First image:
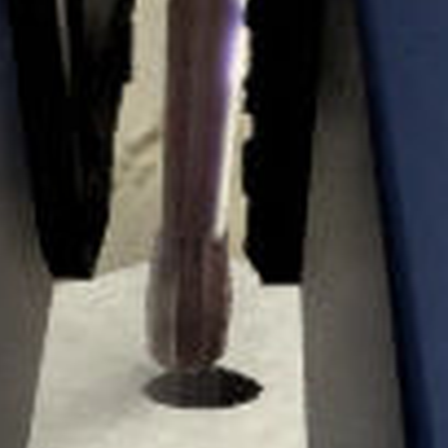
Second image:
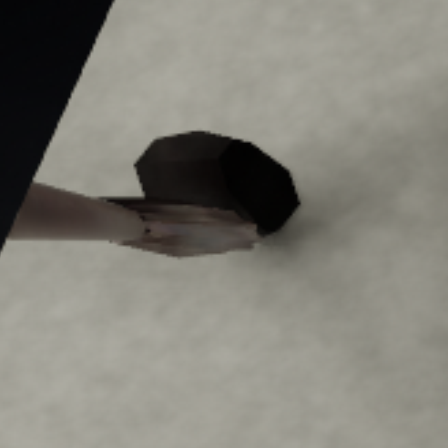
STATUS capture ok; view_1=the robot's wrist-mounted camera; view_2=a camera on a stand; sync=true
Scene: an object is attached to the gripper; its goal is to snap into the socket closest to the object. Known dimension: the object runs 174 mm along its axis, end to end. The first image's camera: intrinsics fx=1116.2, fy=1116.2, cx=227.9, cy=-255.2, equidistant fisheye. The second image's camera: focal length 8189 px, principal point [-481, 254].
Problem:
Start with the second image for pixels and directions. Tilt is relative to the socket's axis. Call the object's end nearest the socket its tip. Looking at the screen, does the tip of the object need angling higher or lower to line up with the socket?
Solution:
Higher
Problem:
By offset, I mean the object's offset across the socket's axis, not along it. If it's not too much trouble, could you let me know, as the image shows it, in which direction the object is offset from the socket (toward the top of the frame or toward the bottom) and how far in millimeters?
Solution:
Toward the bottom of the frame, 2.5 mm
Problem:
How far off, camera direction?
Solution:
0.8 mm too close to the camera.
